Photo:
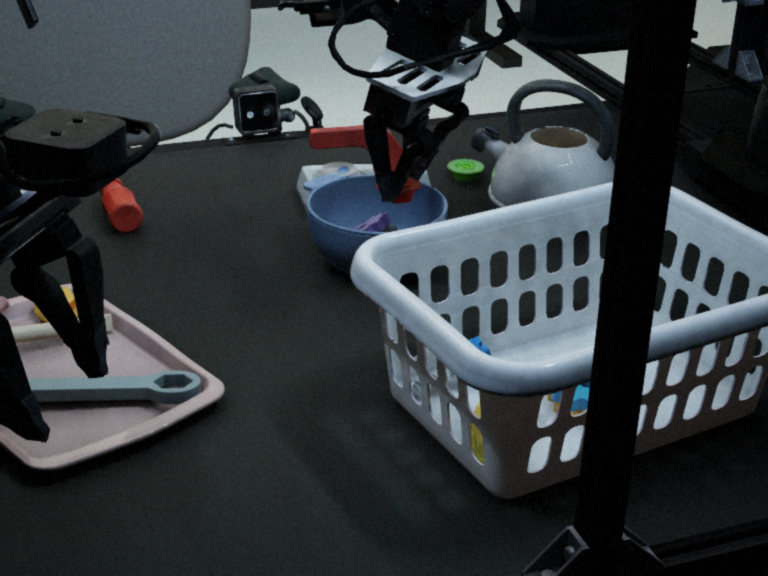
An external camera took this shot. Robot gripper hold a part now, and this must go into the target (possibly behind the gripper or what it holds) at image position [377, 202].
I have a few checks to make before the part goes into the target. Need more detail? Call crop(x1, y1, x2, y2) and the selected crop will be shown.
crop(180, 30, 520, 370)
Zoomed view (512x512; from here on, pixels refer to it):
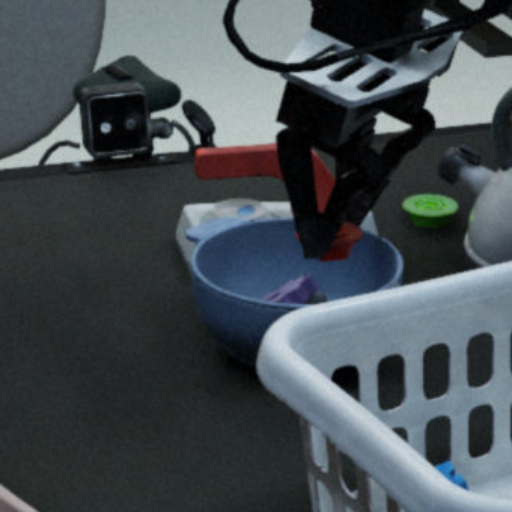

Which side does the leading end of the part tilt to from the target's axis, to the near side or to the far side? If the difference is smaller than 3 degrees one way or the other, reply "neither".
neither

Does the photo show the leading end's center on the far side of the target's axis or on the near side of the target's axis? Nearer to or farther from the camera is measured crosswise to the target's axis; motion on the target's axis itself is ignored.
Near side

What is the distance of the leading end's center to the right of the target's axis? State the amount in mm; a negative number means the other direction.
17

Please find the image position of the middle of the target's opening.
(297, 260)

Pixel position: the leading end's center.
(329, 252)

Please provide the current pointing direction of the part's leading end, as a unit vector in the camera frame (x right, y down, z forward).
[0.00, 0.89, 0.46]

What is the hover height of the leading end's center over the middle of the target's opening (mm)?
12

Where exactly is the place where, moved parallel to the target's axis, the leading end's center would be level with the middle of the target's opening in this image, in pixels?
(328, 272)
